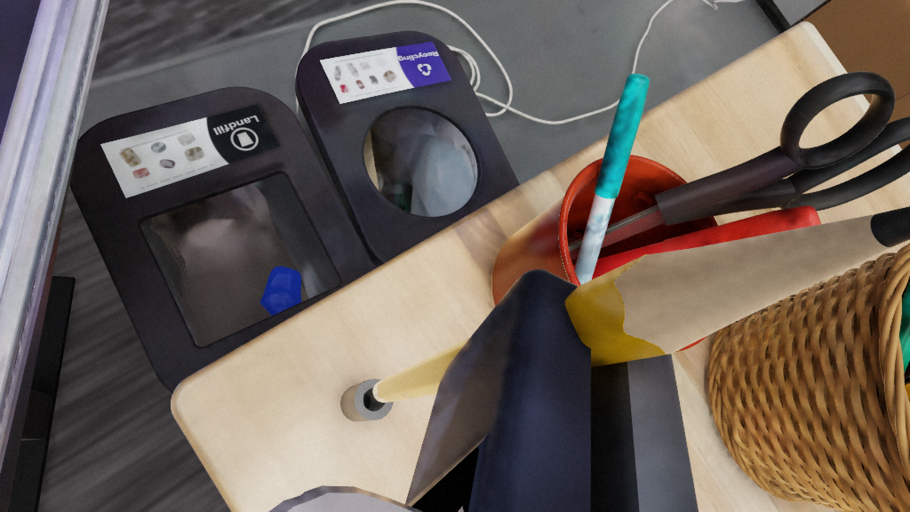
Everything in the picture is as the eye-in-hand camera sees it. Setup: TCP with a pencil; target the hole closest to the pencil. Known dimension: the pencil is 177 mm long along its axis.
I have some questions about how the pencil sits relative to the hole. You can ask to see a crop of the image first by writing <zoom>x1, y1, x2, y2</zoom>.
<zoom>320, 340, 430, 450</zoom>
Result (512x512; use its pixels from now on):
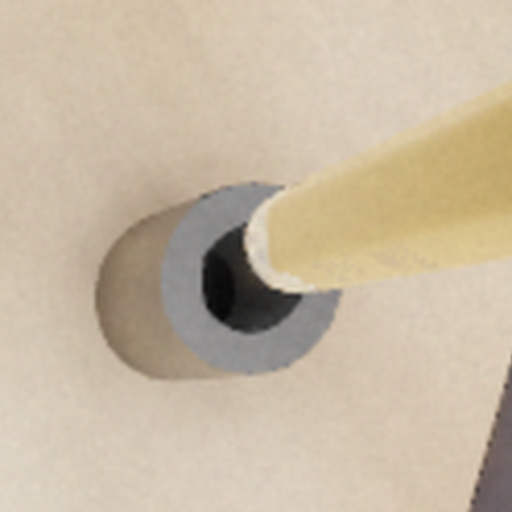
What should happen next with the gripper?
Tilt the pencil's rear end 6° to the right, pivoting on its leading end. Move the pencil 5 mm to the right and 1 mm toward the bottom of the picture. Then guide it straight in.
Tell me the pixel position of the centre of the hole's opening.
[253, 277]
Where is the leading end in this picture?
[296, 240]
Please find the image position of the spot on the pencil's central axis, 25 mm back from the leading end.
[348, 223]
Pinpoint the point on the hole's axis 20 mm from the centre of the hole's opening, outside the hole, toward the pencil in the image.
[310, 264]
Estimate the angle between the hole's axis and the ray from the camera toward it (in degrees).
13°
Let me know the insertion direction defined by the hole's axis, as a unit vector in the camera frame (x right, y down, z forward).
[-0.36, 0.29, 0.88]
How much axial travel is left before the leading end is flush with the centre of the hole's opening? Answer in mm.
Unclear from nearly end-on: roughly 27 to 51 mm. A side view would help.
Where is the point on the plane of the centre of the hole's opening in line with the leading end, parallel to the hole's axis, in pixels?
[201, 266]
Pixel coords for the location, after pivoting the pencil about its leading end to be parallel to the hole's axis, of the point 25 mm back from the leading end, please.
[388, 215]
